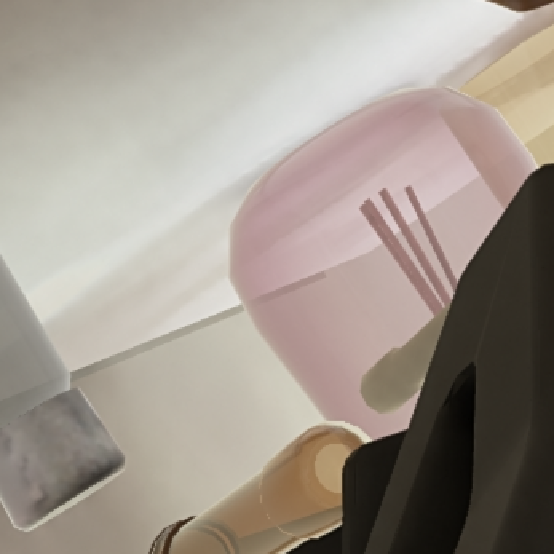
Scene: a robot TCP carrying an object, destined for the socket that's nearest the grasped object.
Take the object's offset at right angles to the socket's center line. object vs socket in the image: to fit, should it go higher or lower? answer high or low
high
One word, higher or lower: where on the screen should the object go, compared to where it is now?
higher
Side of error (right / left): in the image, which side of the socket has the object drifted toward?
Left
